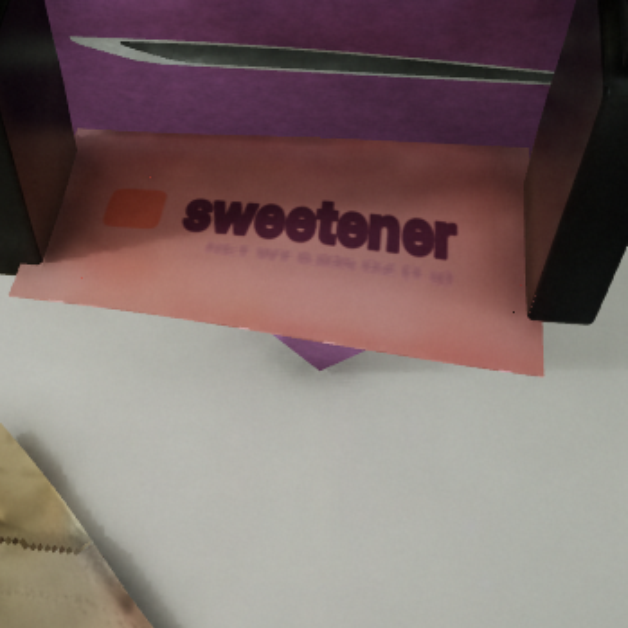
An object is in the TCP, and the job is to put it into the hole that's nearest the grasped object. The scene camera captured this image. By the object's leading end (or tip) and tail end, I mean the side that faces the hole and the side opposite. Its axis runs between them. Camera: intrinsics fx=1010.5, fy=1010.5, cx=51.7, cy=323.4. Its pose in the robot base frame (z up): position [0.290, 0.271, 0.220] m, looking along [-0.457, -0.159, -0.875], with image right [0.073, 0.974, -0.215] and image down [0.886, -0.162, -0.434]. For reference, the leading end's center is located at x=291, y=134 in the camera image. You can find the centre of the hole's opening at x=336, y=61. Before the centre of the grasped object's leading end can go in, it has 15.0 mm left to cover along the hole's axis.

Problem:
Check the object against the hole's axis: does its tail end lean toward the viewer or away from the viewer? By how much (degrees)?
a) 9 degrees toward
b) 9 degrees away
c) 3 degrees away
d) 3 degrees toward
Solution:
a
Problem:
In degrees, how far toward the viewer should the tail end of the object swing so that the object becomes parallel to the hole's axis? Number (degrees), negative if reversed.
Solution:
-9
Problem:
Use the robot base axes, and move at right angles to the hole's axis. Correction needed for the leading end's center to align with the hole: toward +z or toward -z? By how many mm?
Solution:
-z, 2.3 mm
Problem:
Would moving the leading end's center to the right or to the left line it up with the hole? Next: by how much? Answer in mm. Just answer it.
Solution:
right, 4.3 mm
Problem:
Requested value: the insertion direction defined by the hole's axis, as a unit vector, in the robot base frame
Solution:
[-0.95, 0.32, 0.00]
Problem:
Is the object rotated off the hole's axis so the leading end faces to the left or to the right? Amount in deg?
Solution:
left, 1 degree
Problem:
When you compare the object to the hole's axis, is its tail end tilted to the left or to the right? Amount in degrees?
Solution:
right, 1 degree
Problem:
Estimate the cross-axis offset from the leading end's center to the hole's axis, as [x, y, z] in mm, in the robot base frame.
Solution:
[1.3, 3.9, -2.3]
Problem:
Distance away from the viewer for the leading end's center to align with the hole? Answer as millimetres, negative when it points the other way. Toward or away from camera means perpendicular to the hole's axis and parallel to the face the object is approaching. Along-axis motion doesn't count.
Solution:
1.9
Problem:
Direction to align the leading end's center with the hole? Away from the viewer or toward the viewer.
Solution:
away
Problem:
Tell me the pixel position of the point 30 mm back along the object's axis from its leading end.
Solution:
x=264, y=310
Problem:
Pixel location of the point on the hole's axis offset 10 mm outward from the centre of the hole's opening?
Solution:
x=326, y=117
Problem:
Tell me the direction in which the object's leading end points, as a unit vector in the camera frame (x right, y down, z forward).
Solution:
[0.24, -0.82, 0.53]
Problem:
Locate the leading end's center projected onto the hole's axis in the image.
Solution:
x=321, y=146
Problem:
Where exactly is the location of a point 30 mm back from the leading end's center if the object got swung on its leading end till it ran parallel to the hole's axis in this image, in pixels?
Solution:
x=255, y=328
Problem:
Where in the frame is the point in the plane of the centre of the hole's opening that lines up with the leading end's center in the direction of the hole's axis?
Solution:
x=307, y=49
